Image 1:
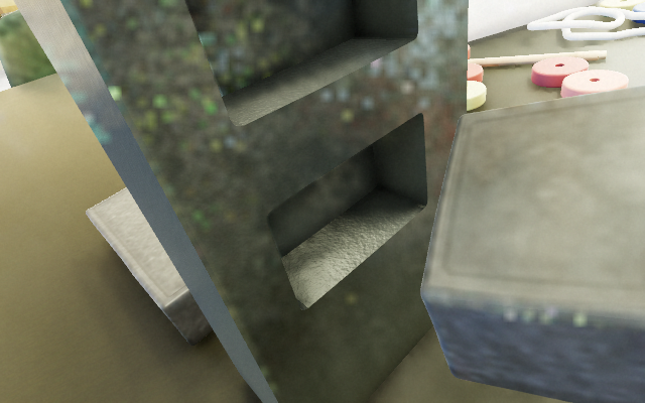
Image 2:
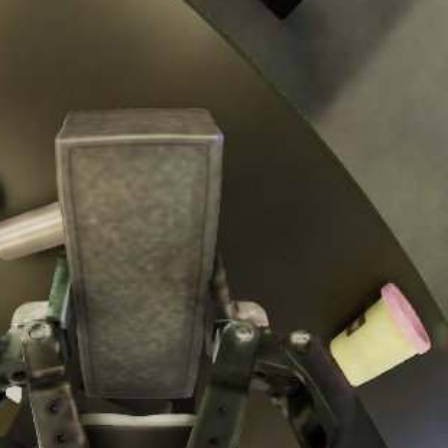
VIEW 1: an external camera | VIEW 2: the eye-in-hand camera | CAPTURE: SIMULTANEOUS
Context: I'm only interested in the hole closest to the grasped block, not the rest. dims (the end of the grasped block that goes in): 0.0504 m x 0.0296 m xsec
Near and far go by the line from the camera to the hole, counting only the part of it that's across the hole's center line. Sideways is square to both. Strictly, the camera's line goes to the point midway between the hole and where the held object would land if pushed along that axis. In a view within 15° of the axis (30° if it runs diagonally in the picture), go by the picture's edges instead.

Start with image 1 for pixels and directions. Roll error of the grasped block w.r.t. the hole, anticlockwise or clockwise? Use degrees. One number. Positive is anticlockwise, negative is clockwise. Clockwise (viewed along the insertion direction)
10

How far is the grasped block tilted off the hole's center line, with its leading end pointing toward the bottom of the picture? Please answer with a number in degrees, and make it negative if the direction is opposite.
23

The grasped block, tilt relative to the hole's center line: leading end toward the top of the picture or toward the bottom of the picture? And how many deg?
23° down

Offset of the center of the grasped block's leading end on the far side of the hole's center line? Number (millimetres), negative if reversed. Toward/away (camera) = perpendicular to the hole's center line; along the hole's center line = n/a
1.6

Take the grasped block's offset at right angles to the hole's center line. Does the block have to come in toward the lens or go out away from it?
in

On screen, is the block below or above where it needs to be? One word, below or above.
above

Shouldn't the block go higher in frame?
No

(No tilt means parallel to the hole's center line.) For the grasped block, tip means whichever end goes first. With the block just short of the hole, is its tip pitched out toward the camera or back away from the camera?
Out toward the camera

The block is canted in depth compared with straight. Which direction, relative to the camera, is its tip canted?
Toward the camera
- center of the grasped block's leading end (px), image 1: x=451, y=234
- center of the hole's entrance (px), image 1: x=364, y=208
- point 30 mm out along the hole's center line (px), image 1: x=475, y=258
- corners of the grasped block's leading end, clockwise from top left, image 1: x=454, y=112, x=474, y=201, x=448, y=379, x=410, y=295
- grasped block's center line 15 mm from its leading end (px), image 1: x=532, y=235
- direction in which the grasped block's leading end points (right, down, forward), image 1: [-0.85, 0.04, 0.53]
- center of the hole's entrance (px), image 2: x=126, y=404
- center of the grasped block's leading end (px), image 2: x=139, y=376
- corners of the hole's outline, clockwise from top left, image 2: x=87, y=365, x=172, y=401, x=166, y=444, x=72, y=405
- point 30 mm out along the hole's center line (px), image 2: x=151, y=369
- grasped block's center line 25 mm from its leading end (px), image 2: x=139, y=342
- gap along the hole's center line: 22.9 mm
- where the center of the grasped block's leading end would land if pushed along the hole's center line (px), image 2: x=120, y=402
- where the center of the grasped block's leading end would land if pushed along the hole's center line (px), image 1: x=371, y=200

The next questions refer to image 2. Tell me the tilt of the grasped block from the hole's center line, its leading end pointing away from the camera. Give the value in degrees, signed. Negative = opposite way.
16

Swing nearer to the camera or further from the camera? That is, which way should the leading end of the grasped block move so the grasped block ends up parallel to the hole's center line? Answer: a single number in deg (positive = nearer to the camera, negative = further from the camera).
16
